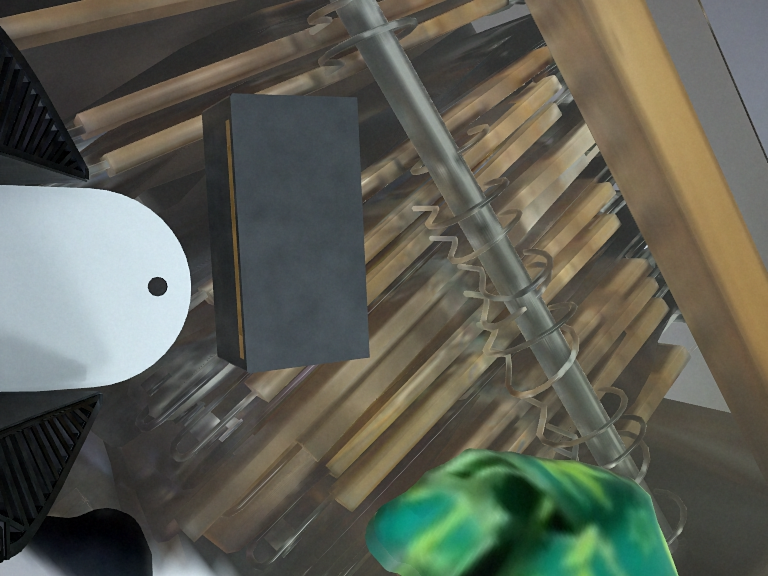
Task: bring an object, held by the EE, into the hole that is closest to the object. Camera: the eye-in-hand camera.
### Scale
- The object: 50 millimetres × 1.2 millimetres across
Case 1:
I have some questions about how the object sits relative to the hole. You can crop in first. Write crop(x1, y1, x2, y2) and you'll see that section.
crop(0, 70, 460, 530)
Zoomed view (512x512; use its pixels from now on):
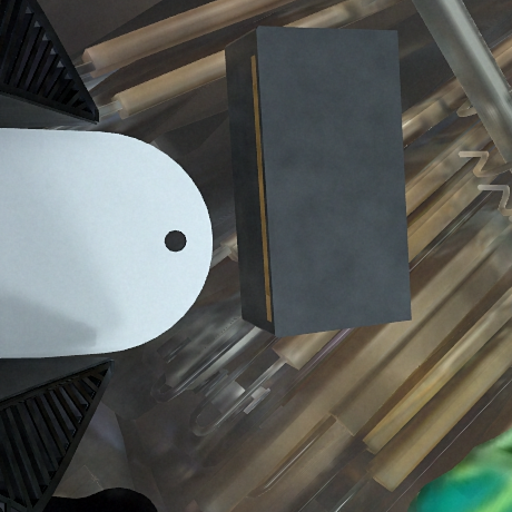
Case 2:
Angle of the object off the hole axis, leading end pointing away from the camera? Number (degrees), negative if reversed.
+1
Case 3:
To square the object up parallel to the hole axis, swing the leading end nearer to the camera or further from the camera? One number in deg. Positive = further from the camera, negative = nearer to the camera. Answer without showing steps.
-1
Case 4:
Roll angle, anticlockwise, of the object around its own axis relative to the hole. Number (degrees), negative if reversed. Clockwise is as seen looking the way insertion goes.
+4
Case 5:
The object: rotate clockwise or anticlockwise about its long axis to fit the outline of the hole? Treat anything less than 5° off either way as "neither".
neither
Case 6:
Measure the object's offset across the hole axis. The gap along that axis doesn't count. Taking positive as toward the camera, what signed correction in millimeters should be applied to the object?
+2.3 mm
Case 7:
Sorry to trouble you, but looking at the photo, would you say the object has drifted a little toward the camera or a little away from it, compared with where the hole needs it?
away
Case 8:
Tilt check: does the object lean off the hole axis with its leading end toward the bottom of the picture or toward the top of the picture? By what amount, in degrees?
Down, 3°
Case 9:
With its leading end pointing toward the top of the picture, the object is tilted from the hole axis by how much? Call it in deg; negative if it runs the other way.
-3
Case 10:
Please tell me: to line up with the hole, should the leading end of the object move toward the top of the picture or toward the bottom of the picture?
Up
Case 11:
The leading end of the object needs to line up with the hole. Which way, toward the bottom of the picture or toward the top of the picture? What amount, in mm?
Up, 11.3 mm
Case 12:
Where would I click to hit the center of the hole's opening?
(261, 190)
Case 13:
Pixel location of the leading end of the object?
(212, 240)
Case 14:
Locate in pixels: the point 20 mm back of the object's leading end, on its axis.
(124, 242)
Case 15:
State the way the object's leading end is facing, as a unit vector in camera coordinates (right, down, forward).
[0.88, -0.02, 0.47]
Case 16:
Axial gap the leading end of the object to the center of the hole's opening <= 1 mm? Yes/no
No
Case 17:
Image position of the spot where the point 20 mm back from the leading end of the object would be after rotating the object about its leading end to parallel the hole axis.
(124, 247)
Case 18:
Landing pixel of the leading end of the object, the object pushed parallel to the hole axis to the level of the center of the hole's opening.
(262, 236)
